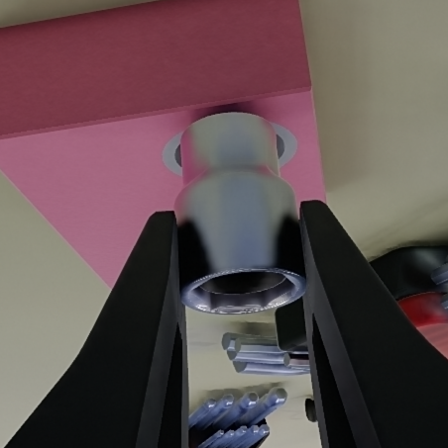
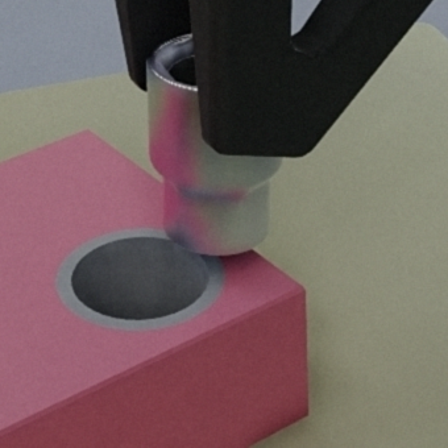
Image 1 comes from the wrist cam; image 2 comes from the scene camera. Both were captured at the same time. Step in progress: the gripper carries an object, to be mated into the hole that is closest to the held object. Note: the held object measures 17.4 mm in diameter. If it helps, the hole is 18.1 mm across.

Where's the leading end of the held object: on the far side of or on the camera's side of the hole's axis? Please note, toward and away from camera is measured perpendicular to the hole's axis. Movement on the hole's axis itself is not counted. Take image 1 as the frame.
camera's side

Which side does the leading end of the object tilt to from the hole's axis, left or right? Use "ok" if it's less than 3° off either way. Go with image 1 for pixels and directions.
ok

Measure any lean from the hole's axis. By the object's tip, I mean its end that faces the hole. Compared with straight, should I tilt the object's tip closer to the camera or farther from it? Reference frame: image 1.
Closer to the camera.

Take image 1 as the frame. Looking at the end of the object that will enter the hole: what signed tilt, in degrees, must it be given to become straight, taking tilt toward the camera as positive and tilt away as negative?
2°
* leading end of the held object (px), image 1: [227, 137]
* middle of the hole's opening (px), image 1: [229, 152]
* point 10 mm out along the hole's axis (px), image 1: [235, 208]
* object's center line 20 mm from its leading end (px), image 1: [240, 261]
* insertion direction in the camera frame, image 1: [-0.08, -0.90, 0.44]
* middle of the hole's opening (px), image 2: [139, 276]
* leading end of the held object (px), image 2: [216, 225]
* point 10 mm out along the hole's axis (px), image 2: [134, 212]
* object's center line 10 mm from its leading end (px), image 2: [216, 160]
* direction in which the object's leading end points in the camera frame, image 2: [0.05, 0.93, 0.37]
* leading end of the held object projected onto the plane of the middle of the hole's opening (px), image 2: [217, 248]
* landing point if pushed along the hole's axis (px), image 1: [225, 116]

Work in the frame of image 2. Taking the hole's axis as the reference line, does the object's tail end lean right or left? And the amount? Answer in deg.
right, 2°

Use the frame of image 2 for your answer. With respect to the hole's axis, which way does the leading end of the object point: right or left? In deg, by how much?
left, 2°
